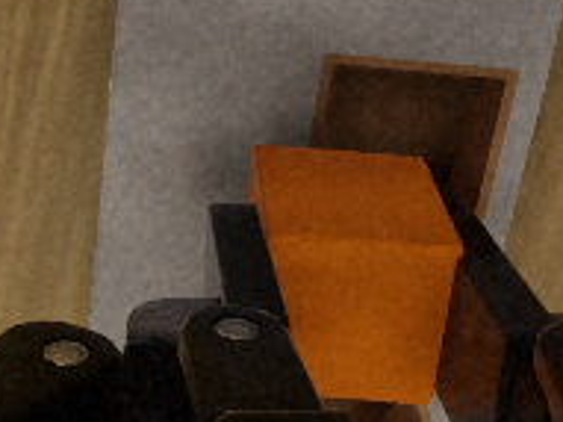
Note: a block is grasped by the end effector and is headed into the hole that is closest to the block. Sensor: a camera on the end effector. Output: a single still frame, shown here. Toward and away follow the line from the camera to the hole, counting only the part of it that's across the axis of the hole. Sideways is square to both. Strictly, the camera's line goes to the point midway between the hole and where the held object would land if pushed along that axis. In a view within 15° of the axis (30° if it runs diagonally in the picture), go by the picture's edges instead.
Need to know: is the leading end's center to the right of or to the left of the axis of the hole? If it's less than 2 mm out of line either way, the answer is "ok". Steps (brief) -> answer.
Leading end at [326, 223], hole at [404, 149]
Gap along the axis ≈ 9.7 mm
Pushed straight in, it lands at [318, 192]
Its miss has a component of 95.1 px left
Scale that way ≈ 6.23 px/mm
Offset = 95.1 / 6.23 = 15.3 mm
Answer: left
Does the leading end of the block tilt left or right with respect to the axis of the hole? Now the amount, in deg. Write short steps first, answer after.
Leading end at [326, 223]
20 mm back along its center line: [346, 297]
If it were straight, that would be at [346, 298]
The difference has a component of 0.1 px right
At about 7.16 px/mm, that's 0.1 / 7.16 = 0.0 mm
Its rear end leans asin(0.0 / 20) = 0° that way
Answer: 0°
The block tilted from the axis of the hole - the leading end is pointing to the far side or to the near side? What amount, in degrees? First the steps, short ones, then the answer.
If it were straight, the block would be seen about 32° from end-on
It's seen about 32° from end-on
Its rear end leans 32 - 32 = 0°
Answer: 0°
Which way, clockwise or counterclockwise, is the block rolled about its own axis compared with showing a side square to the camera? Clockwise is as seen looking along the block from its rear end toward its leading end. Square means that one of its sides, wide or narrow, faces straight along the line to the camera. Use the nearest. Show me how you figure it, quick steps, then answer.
Across its leading end, its midline runs from [244, 217] to [409, 229]
Square to the camera, that would run from [246, 241] to [409, 204]
So it's rolled about 20° clockwise
Answer: clockwise
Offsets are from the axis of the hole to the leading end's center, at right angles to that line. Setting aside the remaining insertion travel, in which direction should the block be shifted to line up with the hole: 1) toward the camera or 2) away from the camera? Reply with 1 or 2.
1
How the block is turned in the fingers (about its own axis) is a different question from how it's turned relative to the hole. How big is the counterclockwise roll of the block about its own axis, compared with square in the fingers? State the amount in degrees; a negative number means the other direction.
-2
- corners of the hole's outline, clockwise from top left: [333, 63], [507, 79], [471, 229], [307, 215]
